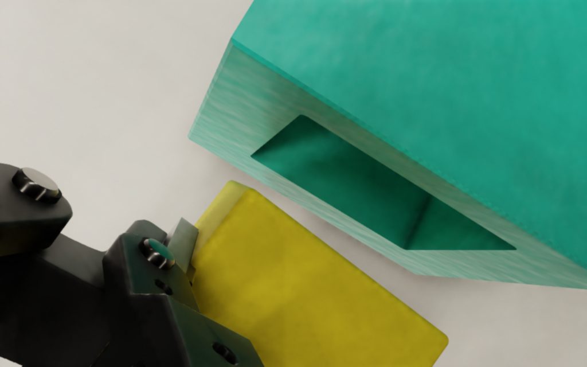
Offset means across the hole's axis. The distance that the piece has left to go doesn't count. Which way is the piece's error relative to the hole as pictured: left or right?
Left

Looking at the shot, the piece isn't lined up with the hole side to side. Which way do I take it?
Right

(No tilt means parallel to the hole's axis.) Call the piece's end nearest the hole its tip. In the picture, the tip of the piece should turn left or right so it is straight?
left

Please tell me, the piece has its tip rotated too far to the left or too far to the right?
Too far to the right.

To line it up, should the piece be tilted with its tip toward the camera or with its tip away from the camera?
Tilt it 7.3° with its tip away from the camera.

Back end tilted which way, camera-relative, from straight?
Away from the camera.

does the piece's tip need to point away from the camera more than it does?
yes

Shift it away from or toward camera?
Toward

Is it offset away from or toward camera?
Away

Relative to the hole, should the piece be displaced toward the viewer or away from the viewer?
Toward the viewer
